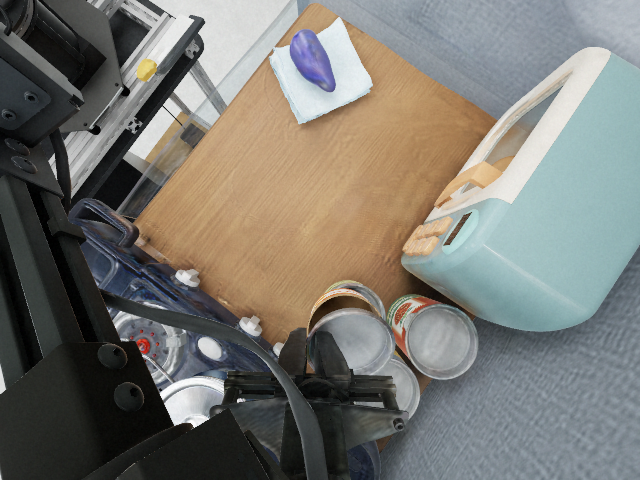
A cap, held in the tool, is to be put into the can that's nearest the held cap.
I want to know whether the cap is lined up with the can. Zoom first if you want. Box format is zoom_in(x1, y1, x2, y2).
zoom_in(270, 260, 440, 430)
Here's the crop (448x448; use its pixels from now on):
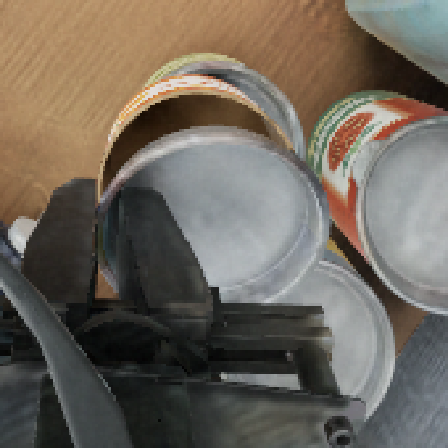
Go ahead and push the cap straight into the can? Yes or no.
No. Swing the cap's back end 4° left and 27° toward the top of the picture, pivoting on its leading end. Move the cap 0.8 mm left. Then slide it straight in.
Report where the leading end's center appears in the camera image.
[207, 211]
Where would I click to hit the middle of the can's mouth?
[200, 194]
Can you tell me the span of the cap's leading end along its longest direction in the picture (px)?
208
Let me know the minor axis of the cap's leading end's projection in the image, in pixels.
162
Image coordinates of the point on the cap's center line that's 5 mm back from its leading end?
[210, 224]
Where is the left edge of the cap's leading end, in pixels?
[102, 216]
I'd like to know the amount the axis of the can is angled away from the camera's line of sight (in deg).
15
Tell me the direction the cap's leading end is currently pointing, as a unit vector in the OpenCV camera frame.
[-0.06, -0.38, 0.92]
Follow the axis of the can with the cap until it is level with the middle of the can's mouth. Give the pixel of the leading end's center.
[202, 195]
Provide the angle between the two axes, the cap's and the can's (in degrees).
27
